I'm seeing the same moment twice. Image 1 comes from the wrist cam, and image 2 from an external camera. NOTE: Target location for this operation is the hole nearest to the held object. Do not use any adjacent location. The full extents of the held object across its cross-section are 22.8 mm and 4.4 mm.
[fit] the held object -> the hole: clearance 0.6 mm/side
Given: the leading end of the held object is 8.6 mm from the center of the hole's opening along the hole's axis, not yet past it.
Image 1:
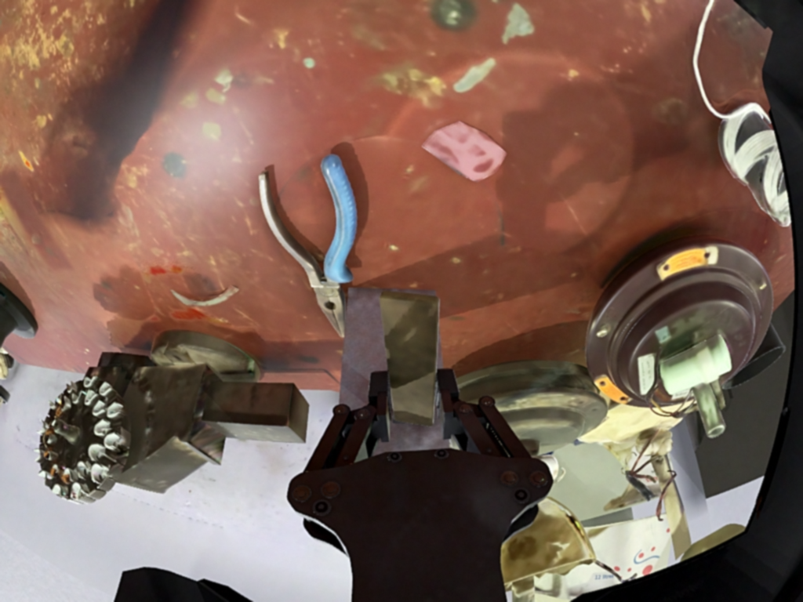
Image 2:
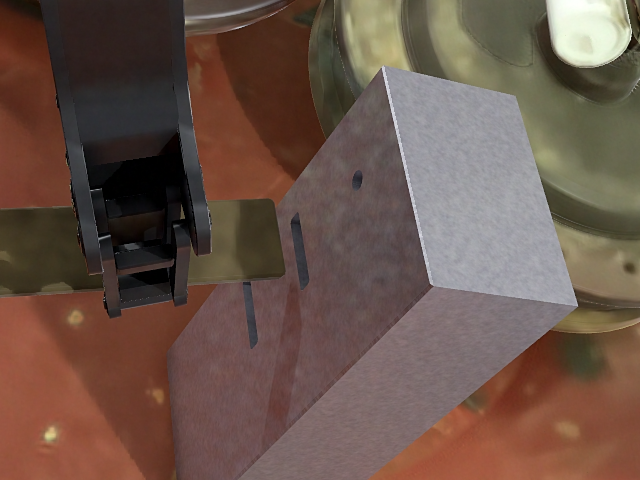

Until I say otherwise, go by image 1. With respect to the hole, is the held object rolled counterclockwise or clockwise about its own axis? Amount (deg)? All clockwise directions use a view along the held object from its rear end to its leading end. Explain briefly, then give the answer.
Across its leading end, its midline runs from [394, 417] to [433, 424]
Matched to the hole, that would run from [394, 422] to [433, 420]
So it's rolled about 14° clockwise
=> clockwise, 14°

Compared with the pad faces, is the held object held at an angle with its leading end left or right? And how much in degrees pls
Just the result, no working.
right, 1°

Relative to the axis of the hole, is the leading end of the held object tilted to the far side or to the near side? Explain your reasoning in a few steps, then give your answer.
Leading end at [413, 421]
50 mm back along its center line: [412, 369]
If it were straight, that would be at [424, 385]
The difference has a component of 12.5 px to the far side
At about 1.92 px/mm, that's 12.5 / 1.92 = 6.5 mm
Its rear end leans asin(6.5 / 50) = 7° that way, so its leading end points to the near side
=> near side

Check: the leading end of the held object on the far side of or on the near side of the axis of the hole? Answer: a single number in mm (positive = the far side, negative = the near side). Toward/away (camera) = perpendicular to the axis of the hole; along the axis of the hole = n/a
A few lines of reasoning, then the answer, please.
Image 1: leading end at [413, 421], hole at [412, 419]
Image 2: leading end at [278, 238], hole at [299, 250]
Let g be the gap along the axis, d the offset away from image 1's camera, and s the offset to the right in image 1
s ≈ 1.3 mm
In image 1 it looks -0.8 mm out along the axis: 0.35 g + 0.94 d - 0.01 s = -0.8
In image 2 it looks 6.3 mm out along the axis: 0.9 g + 0.41 d + 0.14 s = 6.3
Solving: g = 8.6 mm, d = -4.1 mm
=> -4.1

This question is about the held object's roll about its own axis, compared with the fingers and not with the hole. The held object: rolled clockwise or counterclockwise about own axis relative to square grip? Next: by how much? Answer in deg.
clockwise, 15°
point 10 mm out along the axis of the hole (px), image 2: [267, 246]
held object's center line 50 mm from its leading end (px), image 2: [98, 247]
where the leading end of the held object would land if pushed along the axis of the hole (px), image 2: [306, 242]
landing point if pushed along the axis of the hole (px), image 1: [412, 425]

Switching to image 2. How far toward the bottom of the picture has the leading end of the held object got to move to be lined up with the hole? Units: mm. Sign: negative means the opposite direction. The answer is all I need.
2.6

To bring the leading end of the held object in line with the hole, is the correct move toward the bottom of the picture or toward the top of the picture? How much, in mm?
down, 2.6 mm
